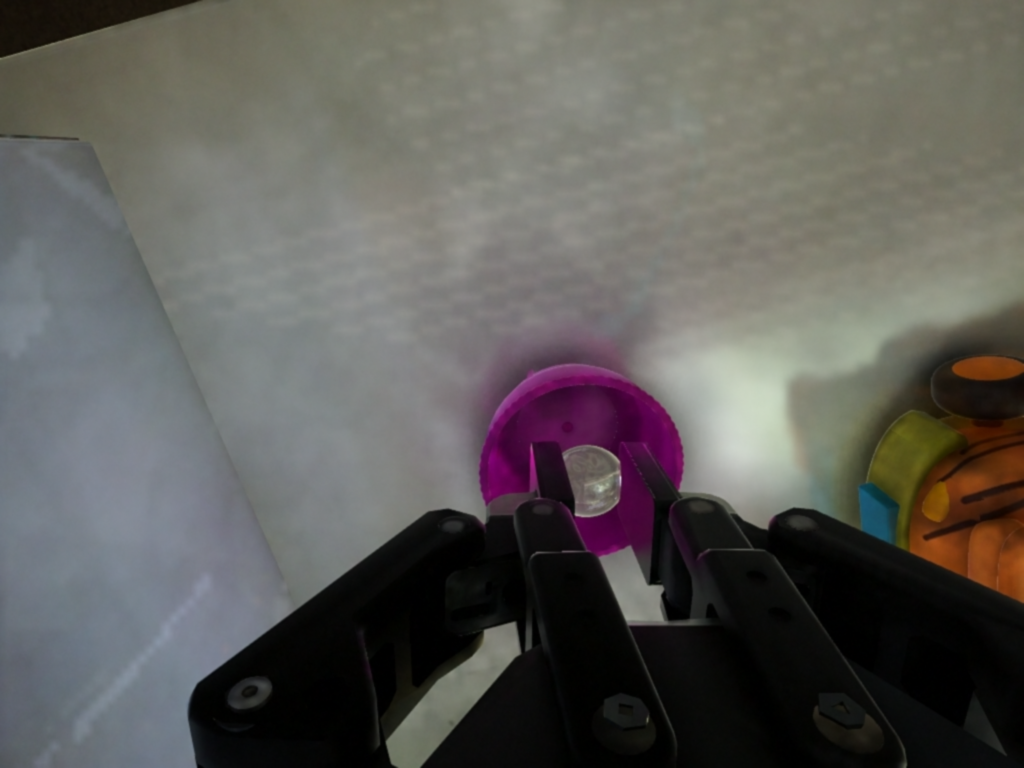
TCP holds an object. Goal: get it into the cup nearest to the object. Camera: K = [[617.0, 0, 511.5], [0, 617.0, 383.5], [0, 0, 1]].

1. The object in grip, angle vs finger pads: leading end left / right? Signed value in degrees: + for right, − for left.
0

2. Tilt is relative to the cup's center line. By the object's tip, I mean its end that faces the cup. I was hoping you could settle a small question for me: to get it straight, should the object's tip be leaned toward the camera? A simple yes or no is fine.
Yes

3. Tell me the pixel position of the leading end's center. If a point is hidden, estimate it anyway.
(585, 477)

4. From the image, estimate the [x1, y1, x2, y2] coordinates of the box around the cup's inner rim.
[487, 385, 676, 553]

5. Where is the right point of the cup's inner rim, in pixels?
(674, 444)

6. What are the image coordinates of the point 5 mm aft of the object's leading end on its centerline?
(588, 485)

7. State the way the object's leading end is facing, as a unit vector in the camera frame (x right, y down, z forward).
[-0.04, -0.28, 0.96]

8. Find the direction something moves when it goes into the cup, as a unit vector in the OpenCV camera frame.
[-0.05, -0.34, 0.94]

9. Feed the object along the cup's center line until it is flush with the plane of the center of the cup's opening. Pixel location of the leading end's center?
(583, 472)

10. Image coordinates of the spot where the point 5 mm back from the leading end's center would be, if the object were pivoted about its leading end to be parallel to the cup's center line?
(588, 486)

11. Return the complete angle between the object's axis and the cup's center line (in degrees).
4°
